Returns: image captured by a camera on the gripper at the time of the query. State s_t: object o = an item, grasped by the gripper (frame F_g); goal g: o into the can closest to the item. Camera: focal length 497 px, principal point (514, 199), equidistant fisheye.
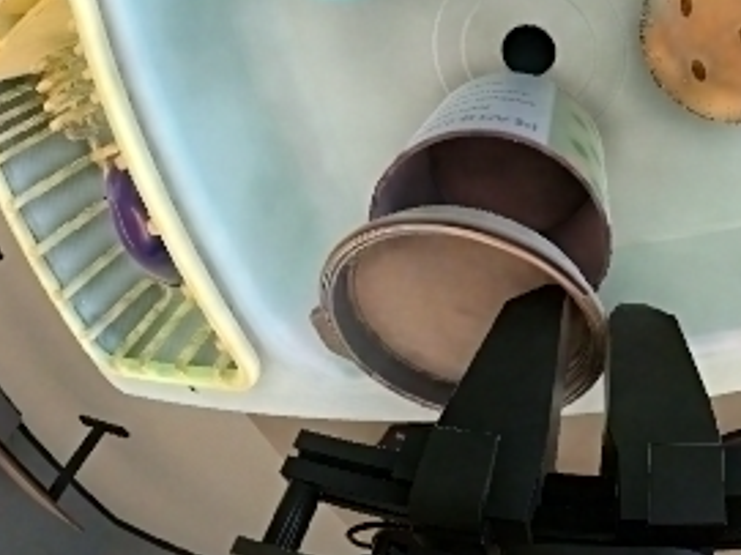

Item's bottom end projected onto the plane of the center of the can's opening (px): (480, 264)
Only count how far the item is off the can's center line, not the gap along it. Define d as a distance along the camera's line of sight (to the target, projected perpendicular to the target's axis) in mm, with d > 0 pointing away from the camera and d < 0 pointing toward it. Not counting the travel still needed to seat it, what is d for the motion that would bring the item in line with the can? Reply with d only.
-5.6
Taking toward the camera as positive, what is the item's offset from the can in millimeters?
-5.6 mm
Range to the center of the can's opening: 12.5 cm
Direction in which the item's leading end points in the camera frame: [0.16, -0.55, 0.82]
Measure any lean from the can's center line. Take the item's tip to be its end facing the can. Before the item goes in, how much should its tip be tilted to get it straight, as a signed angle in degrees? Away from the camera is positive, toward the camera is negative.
+6°
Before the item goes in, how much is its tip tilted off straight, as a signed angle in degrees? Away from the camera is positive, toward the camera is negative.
-6°
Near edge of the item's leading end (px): (495, 212)
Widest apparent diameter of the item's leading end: 255 px
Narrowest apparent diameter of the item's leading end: 172 px
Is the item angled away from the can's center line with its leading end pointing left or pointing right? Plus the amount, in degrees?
Right, 1°
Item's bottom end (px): (466, 311)
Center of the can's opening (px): (485, 247)
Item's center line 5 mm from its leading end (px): (460, 327)
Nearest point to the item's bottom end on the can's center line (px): (471, 293)
